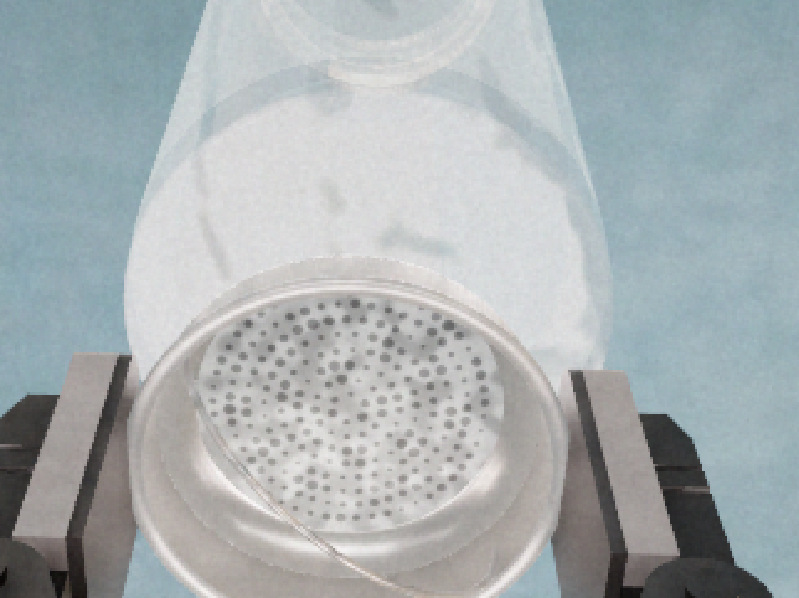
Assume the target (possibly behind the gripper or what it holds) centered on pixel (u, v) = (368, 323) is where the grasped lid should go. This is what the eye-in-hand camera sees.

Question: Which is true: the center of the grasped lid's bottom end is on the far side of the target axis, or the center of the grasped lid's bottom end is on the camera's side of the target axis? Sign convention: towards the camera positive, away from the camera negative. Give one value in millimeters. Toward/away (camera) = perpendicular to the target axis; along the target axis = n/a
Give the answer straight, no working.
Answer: -0.5
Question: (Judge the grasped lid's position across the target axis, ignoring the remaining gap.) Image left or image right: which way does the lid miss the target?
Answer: Image left
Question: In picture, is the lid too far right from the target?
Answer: No
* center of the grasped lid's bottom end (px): (349, 407)
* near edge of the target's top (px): (377, 86)
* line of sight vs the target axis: 30 degrees
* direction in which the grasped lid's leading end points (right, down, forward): [-0.01, -0.57, 0.82]
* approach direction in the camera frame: [0.01, -0.57, 0.82]
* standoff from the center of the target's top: 20.0 mm
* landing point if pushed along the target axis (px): (352, 325)
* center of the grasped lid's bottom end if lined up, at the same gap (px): (366, 404)
